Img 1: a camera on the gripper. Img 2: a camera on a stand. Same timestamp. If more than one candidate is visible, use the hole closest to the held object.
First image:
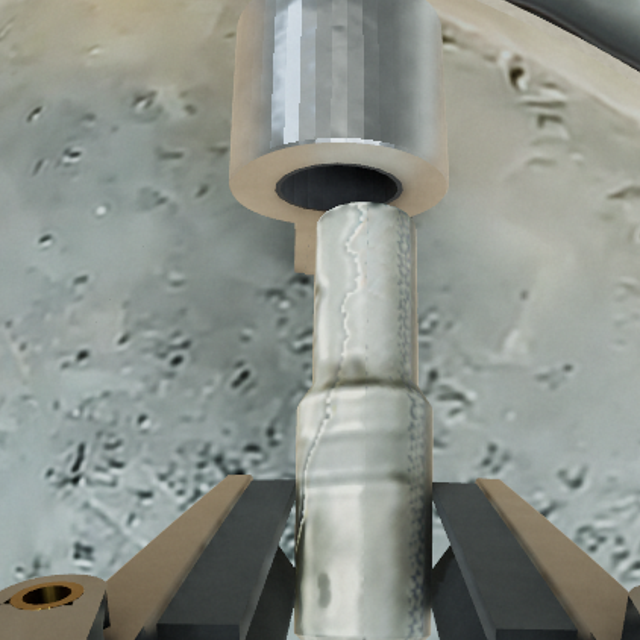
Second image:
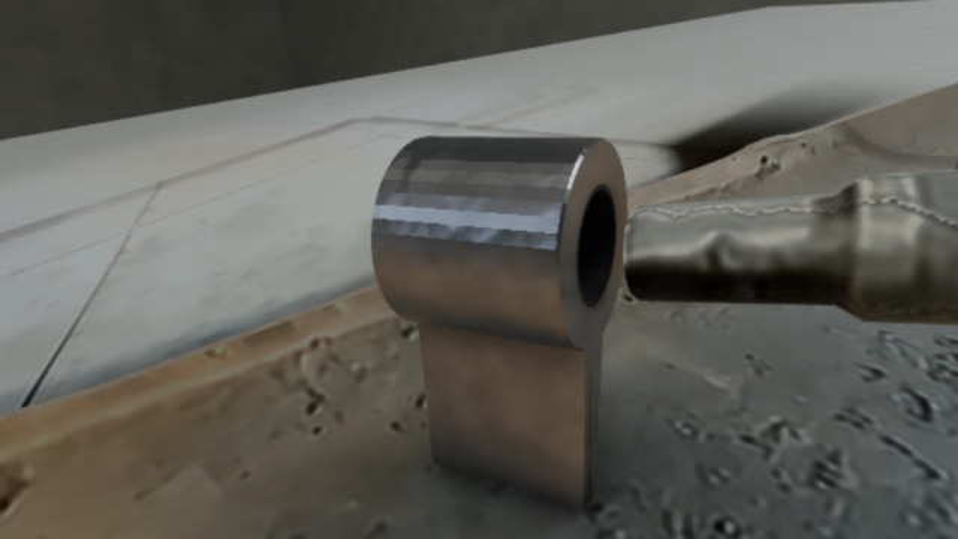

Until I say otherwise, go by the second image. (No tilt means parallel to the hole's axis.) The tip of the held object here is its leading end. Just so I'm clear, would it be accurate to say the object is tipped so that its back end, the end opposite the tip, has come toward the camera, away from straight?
Yes

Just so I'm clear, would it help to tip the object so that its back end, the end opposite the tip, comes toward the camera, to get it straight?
No

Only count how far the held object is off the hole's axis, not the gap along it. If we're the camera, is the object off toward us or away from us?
away from us

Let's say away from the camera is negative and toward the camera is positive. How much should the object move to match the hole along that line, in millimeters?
+5.6 mm

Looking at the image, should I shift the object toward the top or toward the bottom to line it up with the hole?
Shift it toward the top of the image.

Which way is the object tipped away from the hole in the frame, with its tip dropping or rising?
dropping

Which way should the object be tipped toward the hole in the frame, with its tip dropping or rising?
rising

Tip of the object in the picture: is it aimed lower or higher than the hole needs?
lower
